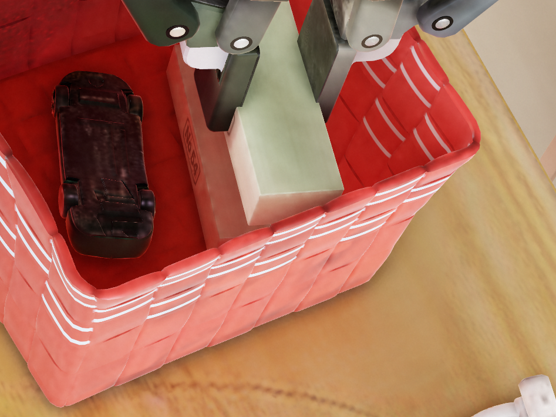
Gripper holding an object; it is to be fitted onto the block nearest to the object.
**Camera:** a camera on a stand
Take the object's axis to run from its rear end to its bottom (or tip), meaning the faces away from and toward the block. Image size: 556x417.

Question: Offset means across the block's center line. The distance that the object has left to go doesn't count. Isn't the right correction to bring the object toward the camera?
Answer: No
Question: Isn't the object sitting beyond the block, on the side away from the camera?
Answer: No
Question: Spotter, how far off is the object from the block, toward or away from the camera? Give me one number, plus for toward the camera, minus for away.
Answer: +25.8 mm
